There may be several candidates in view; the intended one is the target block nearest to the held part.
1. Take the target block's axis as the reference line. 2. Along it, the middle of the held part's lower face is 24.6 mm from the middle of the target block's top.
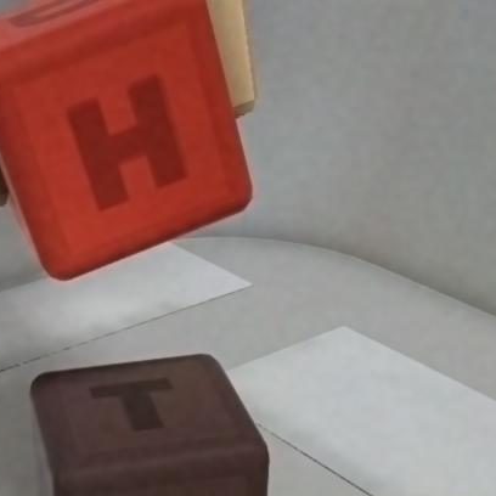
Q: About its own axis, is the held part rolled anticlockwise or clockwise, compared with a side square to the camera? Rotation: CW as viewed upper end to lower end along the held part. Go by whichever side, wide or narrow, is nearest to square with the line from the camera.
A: anticlockwise

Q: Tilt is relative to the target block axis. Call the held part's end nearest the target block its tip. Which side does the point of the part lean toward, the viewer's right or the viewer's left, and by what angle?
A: The viewer's right, 15.8°

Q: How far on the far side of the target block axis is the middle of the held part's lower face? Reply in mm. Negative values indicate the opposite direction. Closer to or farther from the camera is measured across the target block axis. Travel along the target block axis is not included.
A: 17.4

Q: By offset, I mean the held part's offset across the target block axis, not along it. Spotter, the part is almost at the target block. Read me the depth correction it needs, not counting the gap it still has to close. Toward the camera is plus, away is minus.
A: +17.4 mm

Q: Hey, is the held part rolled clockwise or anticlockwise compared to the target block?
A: anticlockwise

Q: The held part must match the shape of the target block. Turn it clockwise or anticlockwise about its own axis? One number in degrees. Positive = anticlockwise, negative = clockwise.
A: -3.0
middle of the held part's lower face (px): (131, 220)
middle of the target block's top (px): (142, 403)
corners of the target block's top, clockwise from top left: (31, 368), (213, 347), (268, 443), (59, 470)
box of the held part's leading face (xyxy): [22, 159, 258, 291]
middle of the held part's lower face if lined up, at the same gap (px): (140, 262)
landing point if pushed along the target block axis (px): (134, 353)
